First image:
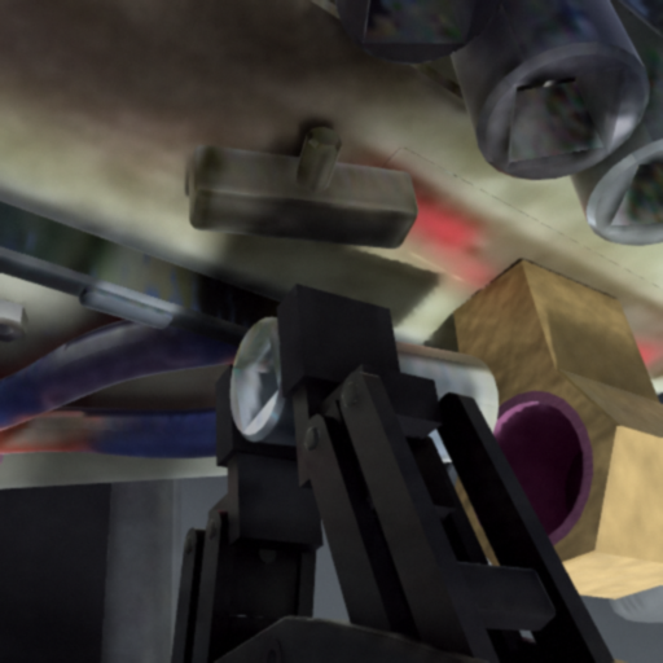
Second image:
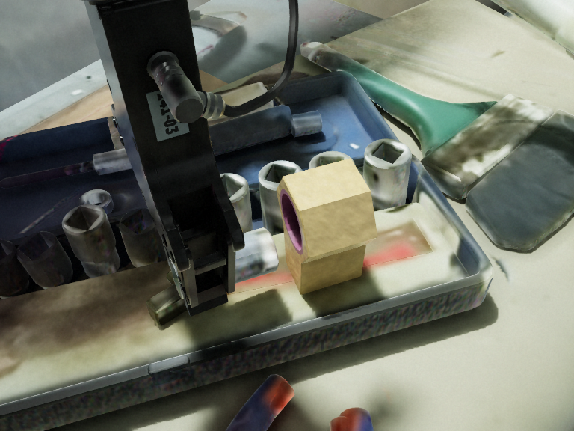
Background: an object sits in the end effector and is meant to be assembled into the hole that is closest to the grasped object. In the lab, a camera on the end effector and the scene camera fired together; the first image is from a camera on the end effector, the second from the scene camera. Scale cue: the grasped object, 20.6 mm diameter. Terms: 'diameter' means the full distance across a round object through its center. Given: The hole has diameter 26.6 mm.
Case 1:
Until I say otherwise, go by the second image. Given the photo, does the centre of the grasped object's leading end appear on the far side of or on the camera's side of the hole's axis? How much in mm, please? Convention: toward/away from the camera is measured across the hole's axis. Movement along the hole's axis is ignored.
Far side, 7.7 mm

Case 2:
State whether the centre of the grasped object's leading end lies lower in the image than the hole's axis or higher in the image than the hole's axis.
Lower

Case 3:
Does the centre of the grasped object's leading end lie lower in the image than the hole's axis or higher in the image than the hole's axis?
Lower

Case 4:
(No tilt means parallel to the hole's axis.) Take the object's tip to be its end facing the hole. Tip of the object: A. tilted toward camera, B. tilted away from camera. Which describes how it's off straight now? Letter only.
B

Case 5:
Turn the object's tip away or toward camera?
toward

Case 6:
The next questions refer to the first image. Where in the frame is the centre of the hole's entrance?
(526, 470)

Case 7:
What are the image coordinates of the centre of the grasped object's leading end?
(463, 408)

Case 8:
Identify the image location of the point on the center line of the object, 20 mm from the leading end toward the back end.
(379, 396)

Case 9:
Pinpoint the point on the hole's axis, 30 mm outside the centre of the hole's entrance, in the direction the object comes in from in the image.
(404, 442)

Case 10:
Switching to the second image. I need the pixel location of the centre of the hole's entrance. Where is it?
(291, 222)

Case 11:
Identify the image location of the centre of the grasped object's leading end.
(270, 248)

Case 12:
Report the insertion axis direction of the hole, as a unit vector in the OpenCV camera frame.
[0.94, -0.27, 0.21]

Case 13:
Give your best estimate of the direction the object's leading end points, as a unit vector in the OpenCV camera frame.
[0.92, -0.26, 0.30]

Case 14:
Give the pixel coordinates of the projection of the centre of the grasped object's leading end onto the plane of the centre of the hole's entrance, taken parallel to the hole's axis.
(293, 242)

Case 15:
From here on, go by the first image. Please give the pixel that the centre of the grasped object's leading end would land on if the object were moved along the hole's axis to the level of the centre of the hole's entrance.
(505, 420)
